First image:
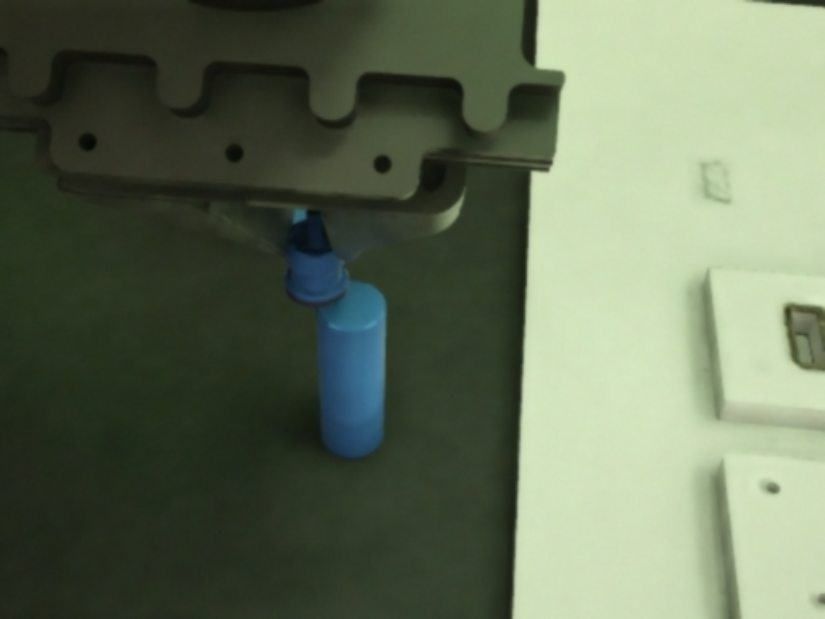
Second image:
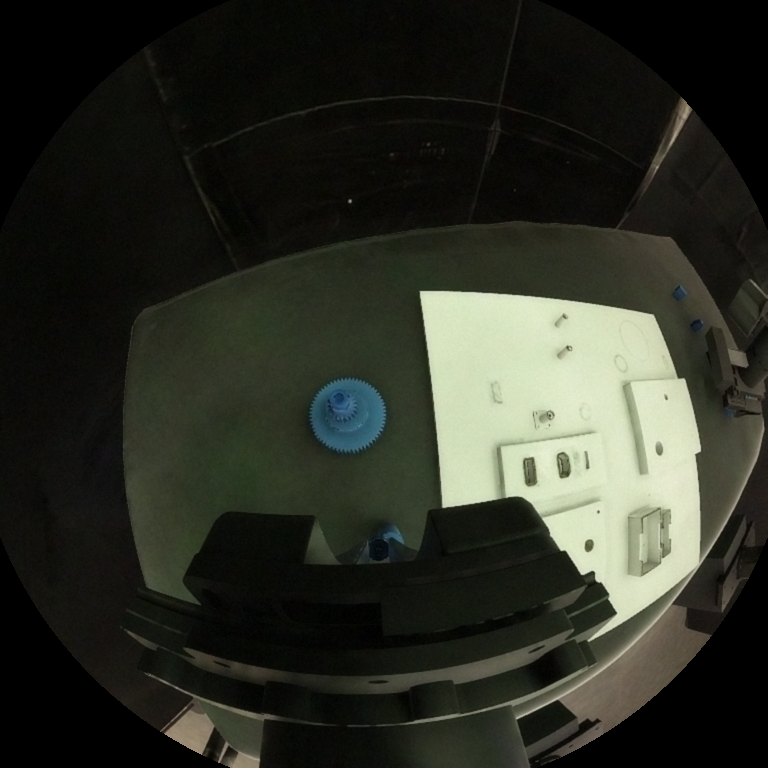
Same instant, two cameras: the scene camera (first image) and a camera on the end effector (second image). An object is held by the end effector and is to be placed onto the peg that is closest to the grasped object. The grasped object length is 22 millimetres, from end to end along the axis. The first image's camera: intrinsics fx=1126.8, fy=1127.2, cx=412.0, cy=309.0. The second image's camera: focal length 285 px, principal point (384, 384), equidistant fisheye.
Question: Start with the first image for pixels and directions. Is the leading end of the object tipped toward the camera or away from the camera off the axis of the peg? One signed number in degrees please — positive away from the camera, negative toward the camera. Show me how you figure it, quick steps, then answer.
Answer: Leading end at (316, 287)
20 mm back along its center line: (314, 218)
If it were straight, that would be at (314, 221)
The difference has a component of 3.0 px away from the camera
At about 3.14 px/mm, that's 3.0 / 3.14 = 1.0 mm
Its rear end leans asin(1.0 / 20) = 3° that way, so its leading end points toward the camera
Answer: -3
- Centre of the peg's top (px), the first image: (351, 304)
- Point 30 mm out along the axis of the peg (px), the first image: (349, 204)
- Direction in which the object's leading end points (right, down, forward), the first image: [-0.04, 0.72, 0.69]
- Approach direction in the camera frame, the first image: [-0.03, 0.69, 0.72]
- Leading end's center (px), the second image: (378, 546)
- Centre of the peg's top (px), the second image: (391, 544)
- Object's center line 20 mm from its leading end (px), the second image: (378, 551)
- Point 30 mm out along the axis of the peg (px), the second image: (394, 554)
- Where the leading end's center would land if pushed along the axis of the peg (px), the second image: (378, 544)
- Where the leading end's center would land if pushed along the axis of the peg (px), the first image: (317, 301)
